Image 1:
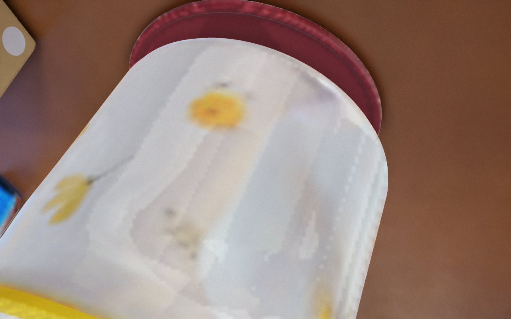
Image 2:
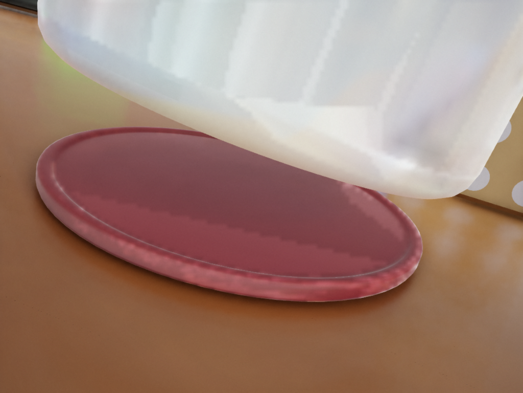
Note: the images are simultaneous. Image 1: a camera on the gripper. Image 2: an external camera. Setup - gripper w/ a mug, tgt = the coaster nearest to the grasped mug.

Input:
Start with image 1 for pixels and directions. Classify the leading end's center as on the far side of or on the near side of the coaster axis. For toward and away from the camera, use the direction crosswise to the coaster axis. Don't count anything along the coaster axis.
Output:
Near side
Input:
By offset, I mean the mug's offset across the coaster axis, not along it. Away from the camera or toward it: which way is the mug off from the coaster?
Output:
toward
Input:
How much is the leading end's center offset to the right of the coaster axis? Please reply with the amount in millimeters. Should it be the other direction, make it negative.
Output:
+4.2
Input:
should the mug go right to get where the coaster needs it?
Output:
no
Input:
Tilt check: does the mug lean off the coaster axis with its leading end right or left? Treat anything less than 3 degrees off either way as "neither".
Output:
Right
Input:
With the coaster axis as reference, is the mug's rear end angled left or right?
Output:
Left
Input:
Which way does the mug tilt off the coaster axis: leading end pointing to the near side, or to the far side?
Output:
Far side
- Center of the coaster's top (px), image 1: [250, 111]
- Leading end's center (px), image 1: [251, 146]
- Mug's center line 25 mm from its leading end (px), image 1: [222, 206]
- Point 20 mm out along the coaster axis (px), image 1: [235, 155]
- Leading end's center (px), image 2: [259, 113]
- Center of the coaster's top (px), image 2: [240, 180]
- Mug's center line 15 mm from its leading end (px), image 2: [284, 44]
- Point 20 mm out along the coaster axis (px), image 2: [259, 100]
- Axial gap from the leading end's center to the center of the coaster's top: 18.3 mm
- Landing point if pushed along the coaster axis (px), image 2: [240, 190]
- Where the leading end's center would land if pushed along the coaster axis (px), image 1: [265, 105]
